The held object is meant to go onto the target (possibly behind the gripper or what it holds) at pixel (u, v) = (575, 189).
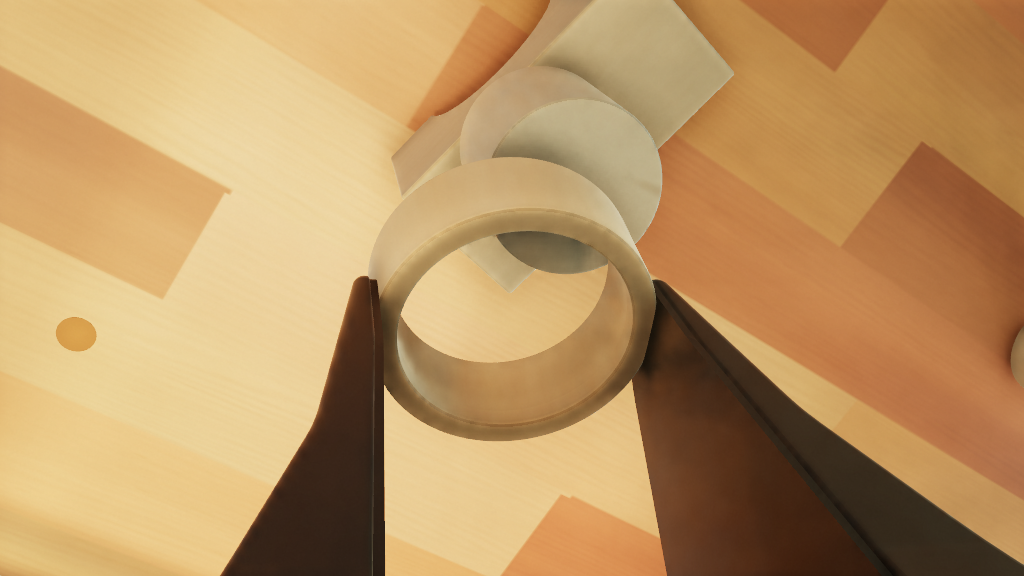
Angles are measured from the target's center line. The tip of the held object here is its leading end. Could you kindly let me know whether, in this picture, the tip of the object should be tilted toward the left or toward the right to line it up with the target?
The tip should be tilted toward the left.

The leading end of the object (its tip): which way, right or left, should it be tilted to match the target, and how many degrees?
Left, 2°

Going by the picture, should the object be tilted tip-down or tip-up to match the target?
tip-down

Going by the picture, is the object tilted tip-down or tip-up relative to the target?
tip-up

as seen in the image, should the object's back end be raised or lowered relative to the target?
it should be raised.

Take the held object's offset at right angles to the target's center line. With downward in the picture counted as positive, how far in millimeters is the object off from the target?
+11 mm

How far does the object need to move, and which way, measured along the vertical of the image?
11 mm toward the top

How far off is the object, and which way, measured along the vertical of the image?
11 mm toward the bottom

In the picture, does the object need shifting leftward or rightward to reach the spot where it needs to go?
It needs shifting rightward.

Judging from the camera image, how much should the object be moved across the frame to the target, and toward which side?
13 mm toward the right
